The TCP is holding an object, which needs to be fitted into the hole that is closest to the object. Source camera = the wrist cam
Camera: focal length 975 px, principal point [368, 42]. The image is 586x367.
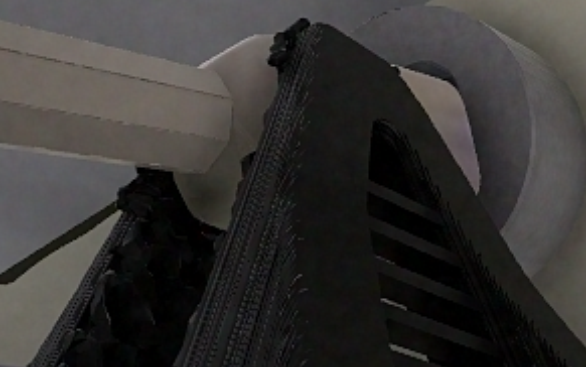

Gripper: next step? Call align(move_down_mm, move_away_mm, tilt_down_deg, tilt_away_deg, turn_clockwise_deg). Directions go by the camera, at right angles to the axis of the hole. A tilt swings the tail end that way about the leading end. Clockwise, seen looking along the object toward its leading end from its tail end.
align(-2.0, 6.4, -4, -5, 0)

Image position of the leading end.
[422, 164]

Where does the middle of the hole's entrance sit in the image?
[400, 143]

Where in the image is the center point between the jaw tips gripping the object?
[281, 91]

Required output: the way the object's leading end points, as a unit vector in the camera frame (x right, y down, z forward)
[0.65, 0.21, 0.73]

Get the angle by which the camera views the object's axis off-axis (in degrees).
38°

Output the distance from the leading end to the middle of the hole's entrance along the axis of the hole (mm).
3 mm

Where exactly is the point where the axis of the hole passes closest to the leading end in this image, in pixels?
[391, 140]

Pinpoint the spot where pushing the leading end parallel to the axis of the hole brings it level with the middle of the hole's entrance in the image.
[431, 166]
